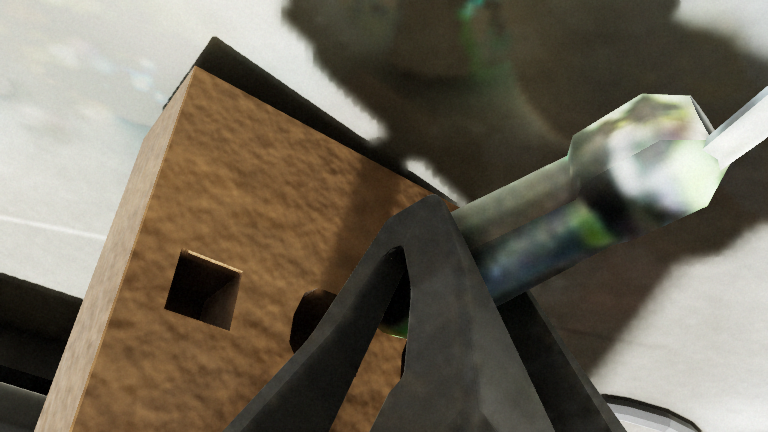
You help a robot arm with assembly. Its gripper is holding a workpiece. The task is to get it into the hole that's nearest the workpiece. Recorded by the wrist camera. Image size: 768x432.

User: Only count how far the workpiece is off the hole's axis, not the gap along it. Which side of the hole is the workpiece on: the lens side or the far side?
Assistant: the far side
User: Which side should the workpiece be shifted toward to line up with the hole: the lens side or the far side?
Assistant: the lens side
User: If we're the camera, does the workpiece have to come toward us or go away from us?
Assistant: toward us
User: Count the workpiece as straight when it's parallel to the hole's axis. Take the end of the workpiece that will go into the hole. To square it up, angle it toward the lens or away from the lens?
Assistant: Away from the lens
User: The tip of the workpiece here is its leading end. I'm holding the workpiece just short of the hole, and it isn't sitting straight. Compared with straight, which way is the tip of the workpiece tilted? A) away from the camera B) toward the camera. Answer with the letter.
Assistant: B
